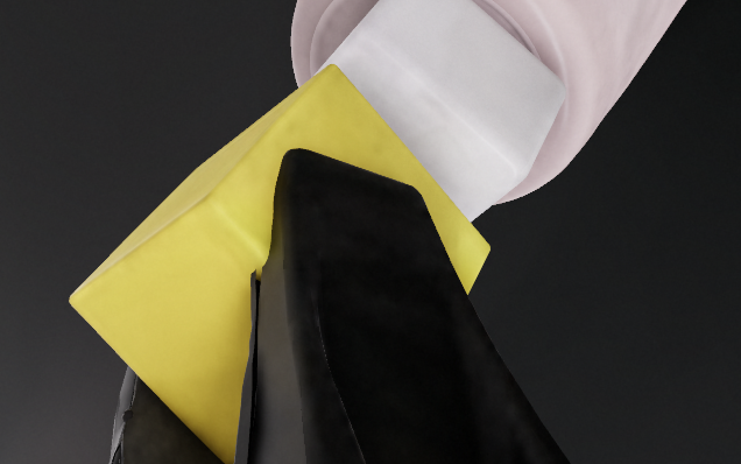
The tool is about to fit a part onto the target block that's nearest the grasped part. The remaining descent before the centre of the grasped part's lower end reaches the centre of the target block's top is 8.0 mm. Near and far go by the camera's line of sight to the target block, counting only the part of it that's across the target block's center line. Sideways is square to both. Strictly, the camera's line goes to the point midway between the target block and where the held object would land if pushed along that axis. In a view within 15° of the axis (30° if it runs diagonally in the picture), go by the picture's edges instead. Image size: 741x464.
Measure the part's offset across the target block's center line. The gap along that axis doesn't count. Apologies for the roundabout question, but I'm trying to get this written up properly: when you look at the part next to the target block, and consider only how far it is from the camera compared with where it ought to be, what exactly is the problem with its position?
It's too far from the camera

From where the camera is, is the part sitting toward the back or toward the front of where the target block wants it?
back

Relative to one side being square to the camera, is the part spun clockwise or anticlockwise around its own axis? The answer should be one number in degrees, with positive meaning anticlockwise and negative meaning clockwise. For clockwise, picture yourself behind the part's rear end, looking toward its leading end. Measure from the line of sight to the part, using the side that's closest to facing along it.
-16

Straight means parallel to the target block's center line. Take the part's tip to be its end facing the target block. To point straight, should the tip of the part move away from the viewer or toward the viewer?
toward

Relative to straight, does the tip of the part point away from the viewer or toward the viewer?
away

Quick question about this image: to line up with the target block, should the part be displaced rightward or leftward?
It should be displaced rightward.

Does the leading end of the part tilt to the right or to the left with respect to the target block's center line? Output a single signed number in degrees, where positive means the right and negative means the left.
1

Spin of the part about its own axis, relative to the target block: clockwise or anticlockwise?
Clockwise

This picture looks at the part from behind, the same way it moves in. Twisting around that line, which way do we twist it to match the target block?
Counterclockwise.
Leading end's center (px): [338, 205]
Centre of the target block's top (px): [379, 166]
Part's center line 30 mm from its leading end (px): [241, 335]
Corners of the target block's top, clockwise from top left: [356, 30], [526, 178], [398, 281], [251, 155]
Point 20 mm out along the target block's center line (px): [324, 247]
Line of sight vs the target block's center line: 42°
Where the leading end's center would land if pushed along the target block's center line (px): [359, 175]
